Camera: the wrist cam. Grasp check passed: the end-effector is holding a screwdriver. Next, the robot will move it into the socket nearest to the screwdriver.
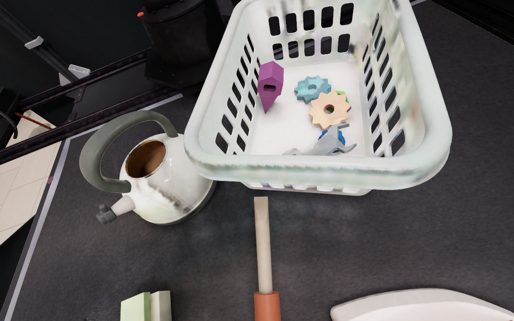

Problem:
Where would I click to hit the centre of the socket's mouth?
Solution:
(269, 88)
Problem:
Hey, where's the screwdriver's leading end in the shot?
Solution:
(260, 196)
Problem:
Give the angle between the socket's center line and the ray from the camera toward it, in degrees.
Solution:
41
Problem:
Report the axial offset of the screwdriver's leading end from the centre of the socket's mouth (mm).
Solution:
149.7
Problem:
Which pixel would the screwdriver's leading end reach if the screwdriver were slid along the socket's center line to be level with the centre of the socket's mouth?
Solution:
(269, 87)
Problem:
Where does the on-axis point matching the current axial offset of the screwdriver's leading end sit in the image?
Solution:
(261, 197)
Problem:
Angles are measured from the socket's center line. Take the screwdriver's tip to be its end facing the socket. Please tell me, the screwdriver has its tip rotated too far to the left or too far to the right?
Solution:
Too far to the left.
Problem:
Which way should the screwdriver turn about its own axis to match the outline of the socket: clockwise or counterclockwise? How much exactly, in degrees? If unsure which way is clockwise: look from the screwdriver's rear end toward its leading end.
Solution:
Hard to tell from this view: probably between 21° clockwise and 8° counterclockwise. A closer look or another angle would help.
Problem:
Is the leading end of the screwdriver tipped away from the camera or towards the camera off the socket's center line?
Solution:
towards
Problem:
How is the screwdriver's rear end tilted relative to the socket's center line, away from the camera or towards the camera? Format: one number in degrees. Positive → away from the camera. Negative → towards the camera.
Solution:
5
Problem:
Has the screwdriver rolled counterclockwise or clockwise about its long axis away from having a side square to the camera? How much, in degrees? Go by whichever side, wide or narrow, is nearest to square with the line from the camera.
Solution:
Can't tell exactly from this view: somewhere between 27° clockwise and 2° counterclockwise. I'd look again from closer, or from another side.
